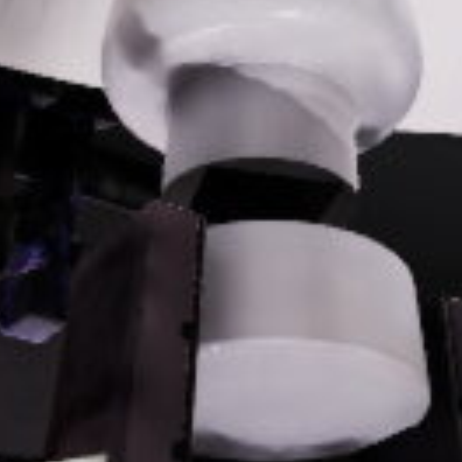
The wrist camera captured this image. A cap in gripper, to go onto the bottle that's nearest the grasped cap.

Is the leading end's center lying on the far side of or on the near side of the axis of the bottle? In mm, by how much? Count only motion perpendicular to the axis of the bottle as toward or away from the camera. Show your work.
Leading end at [267, 296], bottle at [259, 206]
Gap along the axis ≈ 16.5 mm
Pushed straight on, it lands at [267, 184]
Its miss has a component of 21.2 px to the near side
Scale that way ≈ 3.02 px/mm
Offset = 21.2 / 3.02 = 7.0 mm
=> Near side, 7.0 mm

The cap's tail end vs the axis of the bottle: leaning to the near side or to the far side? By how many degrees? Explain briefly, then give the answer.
If it were straight, the cap would be seen about 70° from end-on
It's seen about 64° from end-on
Its tail end leans 70 - 64 = 6° to the near side, so its leading end points to the far side
=> Near side, 6°
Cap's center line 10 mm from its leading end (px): [269, 372]
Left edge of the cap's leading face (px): [124, 296]
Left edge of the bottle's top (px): [160, 204]
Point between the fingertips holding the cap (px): [285, 276]
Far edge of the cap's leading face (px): [267, 356]
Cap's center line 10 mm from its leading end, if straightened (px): [267, 375]
